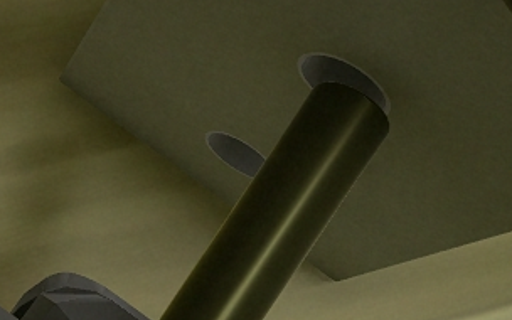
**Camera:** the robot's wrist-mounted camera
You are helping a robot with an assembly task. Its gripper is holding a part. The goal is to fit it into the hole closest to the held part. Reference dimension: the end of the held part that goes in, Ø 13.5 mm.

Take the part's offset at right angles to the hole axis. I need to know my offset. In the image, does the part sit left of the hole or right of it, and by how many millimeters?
Right of it, 3.1 mm
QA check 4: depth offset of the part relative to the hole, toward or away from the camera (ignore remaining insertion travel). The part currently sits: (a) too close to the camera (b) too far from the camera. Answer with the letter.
a
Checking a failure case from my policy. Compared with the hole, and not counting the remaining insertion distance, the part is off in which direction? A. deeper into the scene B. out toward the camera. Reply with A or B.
B
